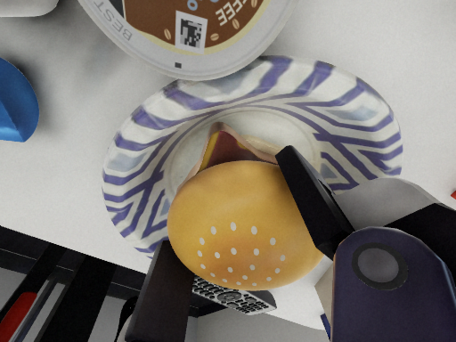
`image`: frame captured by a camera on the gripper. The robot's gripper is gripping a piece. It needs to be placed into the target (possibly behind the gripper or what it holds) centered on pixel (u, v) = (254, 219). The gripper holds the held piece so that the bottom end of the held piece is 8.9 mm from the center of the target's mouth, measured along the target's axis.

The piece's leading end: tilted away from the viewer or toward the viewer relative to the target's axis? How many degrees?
11° away
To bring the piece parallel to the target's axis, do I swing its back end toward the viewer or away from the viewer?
away
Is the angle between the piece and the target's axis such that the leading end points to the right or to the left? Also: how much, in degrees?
6° right
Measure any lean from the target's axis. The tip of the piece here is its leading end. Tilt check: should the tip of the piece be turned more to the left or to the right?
left
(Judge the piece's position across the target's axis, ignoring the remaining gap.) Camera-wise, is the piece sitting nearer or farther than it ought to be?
nearer
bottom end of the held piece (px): [245, 226]
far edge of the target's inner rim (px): [263, 270]
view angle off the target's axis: 55°
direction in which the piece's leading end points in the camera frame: [0.07, -0.48, 0.88]
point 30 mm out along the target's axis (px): [268, 280]
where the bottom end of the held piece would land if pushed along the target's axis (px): [243, 211]
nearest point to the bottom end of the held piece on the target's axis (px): [257, 234]
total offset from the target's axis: 10.2 mm
